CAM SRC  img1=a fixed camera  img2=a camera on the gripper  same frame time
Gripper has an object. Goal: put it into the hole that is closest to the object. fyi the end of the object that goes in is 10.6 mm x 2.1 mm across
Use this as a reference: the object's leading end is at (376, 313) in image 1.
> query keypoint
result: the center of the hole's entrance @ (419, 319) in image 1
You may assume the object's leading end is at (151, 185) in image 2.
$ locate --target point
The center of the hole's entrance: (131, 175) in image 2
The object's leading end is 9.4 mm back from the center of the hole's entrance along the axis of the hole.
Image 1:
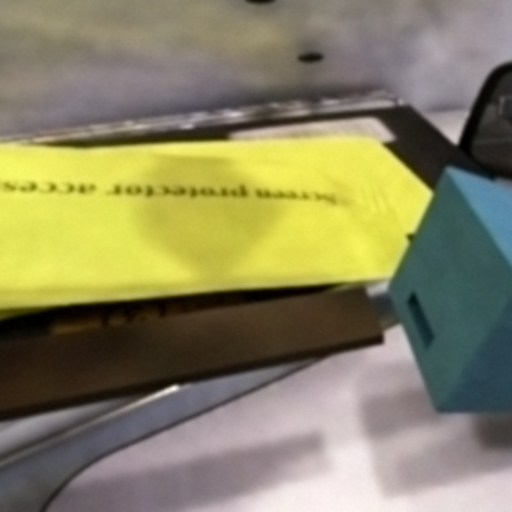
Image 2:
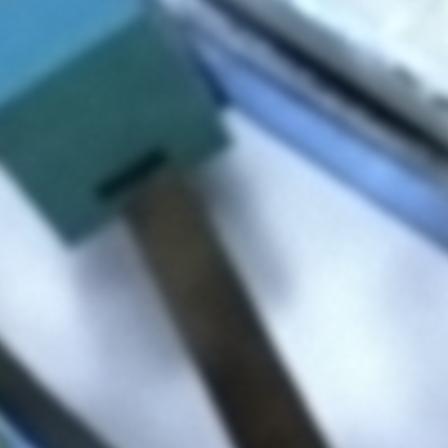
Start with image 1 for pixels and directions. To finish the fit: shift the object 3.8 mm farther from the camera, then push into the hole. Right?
Not yet. Swing the object's back end 17.3° up in the image and 16.8° closer to the camera, pivoting on its leading end. Then make that move, and guide it straight in.
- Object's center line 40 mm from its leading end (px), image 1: (39, 376)
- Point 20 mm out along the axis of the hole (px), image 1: (294, 305)
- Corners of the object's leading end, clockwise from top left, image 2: (116, 201), (180, 162), (186, 169), (121, 207)
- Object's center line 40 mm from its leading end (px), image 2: (272, 423)
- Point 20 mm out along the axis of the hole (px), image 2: (158, 249)
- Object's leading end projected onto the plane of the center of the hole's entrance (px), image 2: (138, 152)
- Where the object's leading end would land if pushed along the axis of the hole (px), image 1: (431, 320)
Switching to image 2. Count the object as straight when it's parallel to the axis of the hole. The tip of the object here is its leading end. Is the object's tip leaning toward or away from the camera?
It's leaning toward the camera.
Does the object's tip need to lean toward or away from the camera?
It needs to lean away from the camera.
